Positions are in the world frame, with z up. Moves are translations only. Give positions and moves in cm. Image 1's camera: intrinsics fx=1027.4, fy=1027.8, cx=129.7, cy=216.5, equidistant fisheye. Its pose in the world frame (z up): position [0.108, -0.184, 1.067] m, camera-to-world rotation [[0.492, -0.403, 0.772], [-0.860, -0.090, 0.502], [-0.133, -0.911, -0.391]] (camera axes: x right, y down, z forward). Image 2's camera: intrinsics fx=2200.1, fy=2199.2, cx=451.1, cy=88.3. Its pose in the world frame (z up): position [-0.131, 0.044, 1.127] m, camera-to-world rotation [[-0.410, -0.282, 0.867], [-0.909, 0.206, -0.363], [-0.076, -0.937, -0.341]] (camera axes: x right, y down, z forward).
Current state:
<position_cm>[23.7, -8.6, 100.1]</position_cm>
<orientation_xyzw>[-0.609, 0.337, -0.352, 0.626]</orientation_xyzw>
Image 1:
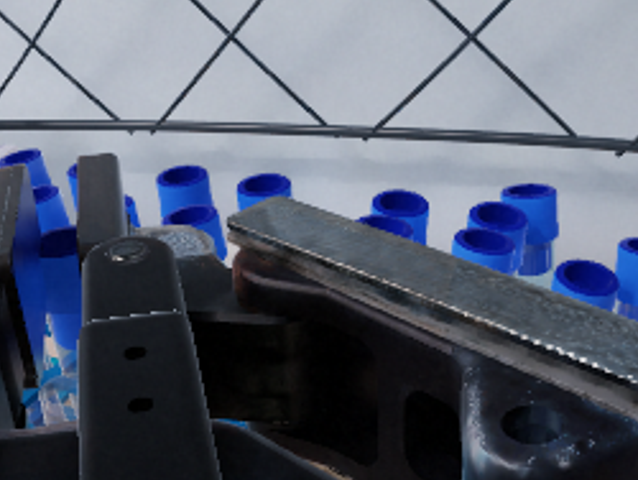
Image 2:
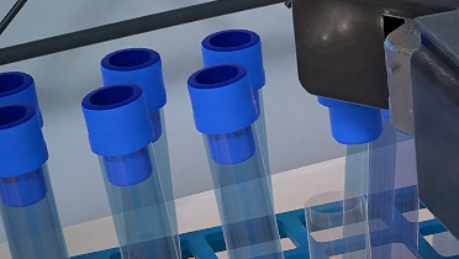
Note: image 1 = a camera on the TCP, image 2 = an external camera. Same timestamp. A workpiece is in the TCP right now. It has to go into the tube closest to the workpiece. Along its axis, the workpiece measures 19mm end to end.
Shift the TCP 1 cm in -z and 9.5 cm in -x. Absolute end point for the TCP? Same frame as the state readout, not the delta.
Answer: [14.2, -8.6, 99.1]
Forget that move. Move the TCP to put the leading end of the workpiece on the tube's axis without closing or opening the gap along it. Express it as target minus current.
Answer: [0.1, 0.6, 0.0]
